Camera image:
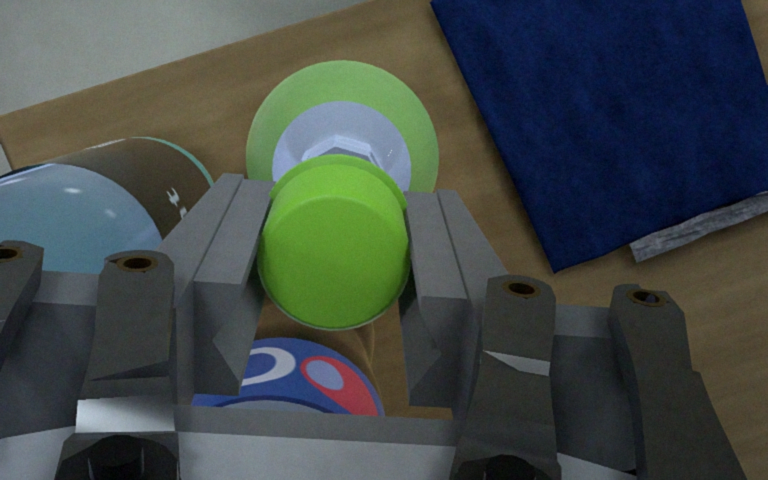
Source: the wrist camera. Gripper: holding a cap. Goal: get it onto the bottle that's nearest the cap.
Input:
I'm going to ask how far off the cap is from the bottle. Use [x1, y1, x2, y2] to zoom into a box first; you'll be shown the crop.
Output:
[230, 110, 490, 370]
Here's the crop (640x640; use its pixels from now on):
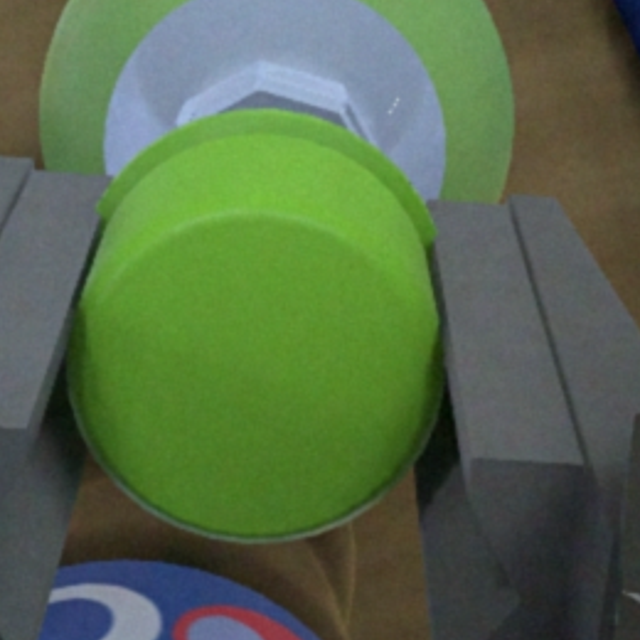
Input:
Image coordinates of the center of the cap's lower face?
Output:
[262, 288]
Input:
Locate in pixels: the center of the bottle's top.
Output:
[271, 196]
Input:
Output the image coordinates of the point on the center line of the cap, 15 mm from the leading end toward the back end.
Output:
[258, 346]
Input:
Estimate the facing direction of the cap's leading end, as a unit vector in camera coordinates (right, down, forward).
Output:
[-0.03, -0.34, 0.94]
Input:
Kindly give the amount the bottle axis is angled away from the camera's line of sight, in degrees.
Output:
9.0
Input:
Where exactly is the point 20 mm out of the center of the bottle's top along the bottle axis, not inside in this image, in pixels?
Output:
[269, 227]
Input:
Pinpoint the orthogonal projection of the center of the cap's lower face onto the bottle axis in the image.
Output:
[266, 270]
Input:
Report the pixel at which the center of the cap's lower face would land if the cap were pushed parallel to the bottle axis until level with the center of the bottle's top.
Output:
[269, 211]
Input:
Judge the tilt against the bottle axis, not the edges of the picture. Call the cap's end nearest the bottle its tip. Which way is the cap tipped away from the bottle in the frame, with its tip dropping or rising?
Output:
rising
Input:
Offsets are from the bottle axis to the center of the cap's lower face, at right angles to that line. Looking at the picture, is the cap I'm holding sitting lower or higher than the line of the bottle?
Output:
lower
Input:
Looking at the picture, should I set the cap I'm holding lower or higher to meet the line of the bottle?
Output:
higher
